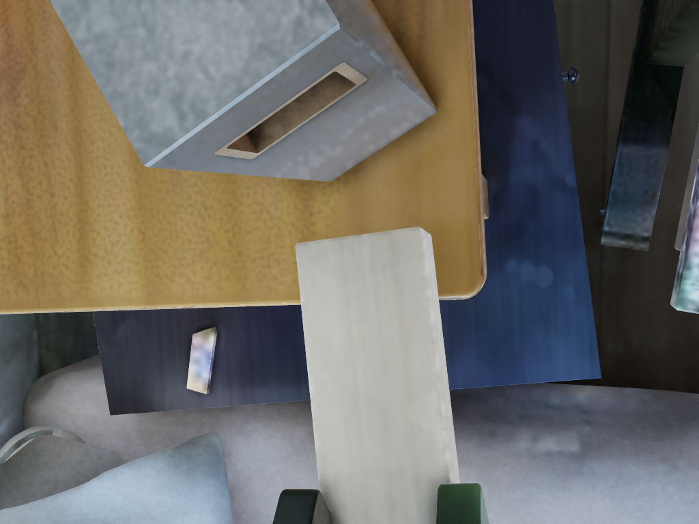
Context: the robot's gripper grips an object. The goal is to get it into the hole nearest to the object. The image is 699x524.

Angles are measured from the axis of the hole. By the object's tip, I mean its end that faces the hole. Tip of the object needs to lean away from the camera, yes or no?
No
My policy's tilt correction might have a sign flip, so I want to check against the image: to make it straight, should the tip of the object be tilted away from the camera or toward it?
The tip should be tilted toward the camera.
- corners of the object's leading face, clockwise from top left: (293, 243), (420, 225), (431, 233), (316, 248)
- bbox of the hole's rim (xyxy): [225, 70, 357, 153]
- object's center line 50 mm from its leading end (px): (392, 497)
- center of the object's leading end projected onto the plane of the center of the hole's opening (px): (294, 118)
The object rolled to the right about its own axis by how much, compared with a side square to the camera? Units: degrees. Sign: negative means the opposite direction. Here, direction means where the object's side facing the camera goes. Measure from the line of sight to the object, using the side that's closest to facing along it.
-12
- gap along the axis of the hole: 28 mm
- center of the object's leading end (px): (364, 238)
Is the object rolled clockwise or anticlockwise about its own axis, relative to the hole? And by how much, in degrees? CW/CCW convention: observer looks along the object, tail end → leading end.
clockwise, 4 degrees
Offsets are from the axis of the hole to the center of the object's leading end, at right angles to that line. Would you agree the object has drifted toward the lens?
No
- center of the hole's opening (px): (293, 115)
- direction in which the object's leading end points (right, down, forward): [-0.11, -0.99, 0.08]
